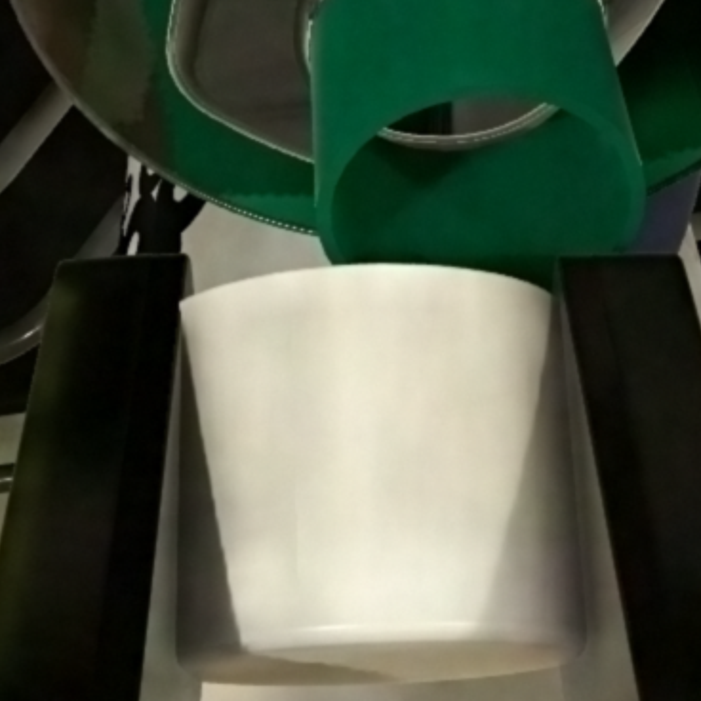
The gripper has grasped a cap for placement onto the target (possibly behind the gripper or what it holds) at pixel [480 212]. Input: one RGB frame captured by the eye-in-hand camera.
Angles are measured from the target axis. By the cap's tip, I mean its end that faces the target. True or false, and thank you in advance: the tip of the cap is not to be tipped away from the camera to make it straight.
False
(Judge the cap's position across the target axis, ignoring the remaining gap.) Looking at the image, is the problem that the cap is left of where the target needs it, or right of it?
It's left of it.
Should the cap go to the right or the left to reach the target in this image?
The right
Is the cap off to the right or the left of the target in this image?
The left
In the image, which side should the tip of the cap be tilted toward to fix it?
Left
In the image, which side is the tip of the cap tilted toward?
Right
